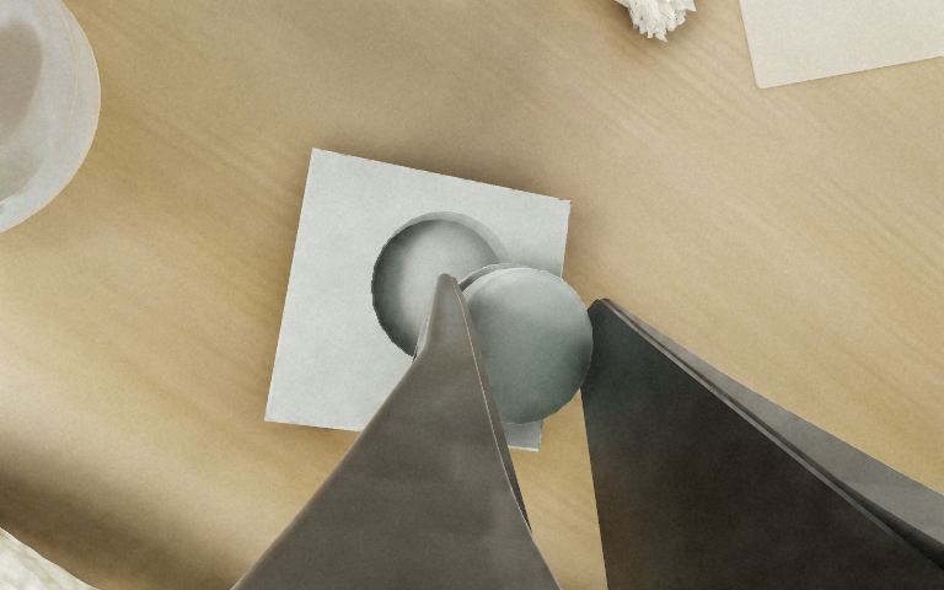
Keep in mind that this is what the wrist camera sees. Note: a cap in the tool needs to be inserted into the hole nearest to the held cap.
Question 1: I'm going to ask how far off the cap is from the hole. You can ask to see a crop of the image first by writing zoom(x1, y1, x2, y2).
zoom(280, 160, 680, 560)
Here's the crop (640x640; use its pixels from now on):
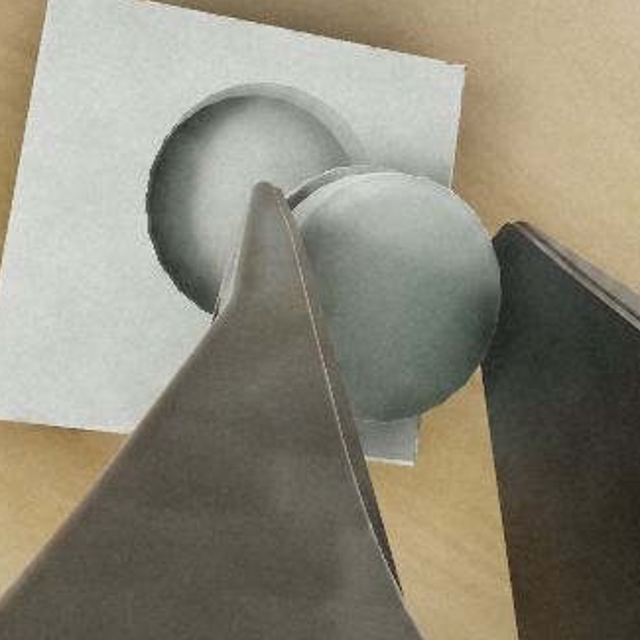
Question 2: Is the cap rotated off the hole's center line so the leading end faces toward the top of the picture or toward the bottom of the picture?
Up
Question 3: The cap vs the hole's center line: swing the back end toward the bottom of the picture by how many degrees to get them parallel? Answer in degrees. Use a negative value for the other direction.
-8
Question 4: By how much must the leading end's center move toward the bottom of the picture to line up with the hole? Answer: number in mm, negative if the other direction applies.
-11
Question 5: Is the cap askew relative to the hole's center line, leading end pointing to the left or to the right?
Left
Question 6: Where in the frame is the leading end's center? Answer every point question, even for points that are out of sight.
(357,285)
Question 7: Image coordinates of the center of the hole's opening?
(264,203)
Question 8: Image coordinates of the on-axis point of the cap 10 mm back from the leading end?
(384,296)
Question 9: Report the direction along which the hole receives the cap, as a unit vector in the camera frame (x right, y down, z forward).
[-0.21, 0.07, 0.97]
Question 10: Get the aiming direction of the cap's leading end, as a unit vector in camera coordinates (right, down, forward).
[-0.27, -0.06, 0.96]
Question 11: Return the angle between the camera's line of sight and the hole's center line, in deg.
11°
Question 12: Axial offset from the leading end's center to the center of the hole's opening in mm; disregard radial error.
Unclear when looking along the axis: probably 0 to 9 mm. A look from the side would help.
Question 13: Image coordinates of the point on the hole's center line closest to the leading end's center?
(268,201)
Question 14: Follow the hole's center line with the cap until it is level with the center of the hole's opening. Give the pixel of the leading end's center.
(352,285)
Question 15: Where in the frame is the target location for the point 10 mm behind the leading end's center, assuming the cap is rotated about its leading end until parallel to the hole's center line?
(379,285)
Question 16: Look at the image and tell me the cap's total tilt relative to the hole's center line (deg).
8°
